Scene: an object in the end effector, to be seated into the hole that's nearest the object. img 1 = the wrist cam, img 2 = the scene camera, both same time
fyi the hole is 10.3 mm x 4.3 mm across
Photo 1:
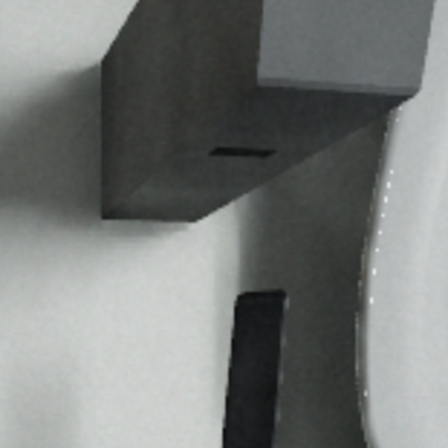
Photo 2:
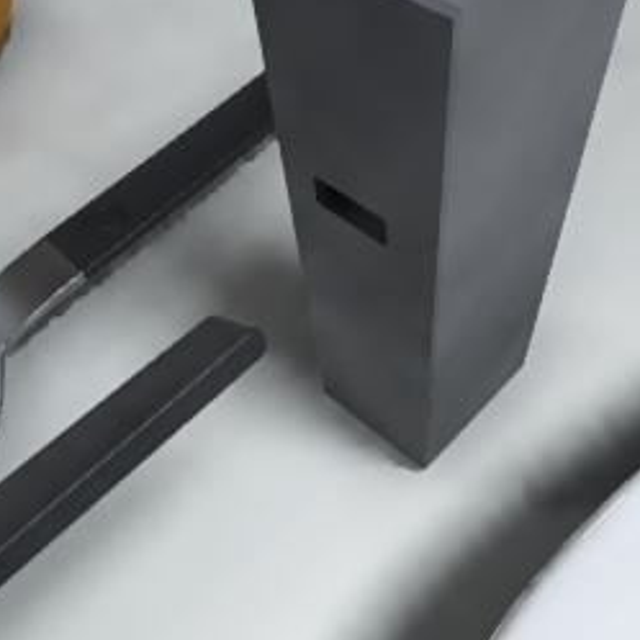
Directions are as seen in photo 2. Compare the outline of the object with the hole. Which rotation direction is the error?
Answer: Counterclockwise
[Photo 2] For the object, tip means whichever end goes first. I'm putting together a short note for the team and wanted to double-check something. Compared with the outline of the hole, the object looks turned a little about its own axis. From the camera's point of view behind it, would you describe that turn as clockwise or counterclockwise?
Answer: Counterclockwise
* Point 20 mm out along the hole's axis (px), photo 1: [231, 303]
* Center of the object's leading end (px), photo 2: [245, 326]
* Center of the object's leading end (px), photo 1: [262, 291]
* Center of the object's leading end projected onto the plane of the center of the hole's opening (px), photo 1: [275, 147]
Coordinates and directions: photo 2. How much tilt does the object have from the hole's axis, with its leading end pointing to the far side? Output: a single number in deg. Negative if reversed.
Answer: 2
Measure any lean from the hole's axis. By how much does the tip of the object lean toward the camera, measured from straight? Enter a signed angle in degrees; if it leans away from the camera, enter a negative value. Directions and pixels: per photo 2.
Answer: -2°
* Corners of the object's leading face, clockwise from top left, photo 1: [235, 291], [287, 287], [289, 291], [237, 294]
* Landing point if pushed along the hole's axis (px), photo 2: [376, 205]
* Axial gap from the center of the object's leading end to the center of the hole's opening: 19 mm
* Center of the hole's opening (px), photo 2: [349, 211]
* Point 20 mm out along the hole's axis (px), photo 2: [215, 334]
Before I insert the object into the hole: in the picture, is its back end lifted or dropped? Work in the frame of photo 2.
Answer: Lifted
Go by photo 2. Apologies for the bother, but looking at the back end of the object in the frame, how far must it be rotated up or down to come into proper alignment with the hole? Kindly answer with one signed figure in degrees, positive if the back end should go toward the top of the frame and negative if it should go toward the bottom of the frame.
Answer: -3°
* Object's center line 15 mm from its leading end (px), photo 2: [123, 427]
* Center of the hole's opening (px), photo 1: [243, 152]
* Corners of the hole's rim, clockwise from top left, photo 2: [312, 174], [386, 221], [387, 248], [316, 202]
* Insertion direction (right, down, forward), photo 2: [0.70, -0.68, 0.23]
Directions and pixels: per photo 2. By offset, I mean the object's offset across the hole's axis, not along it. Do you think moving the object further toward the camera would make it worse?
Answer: Yes
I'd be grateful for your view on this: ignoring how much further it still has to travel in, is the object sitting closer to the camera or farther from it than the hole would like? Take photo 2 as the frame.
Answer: closer
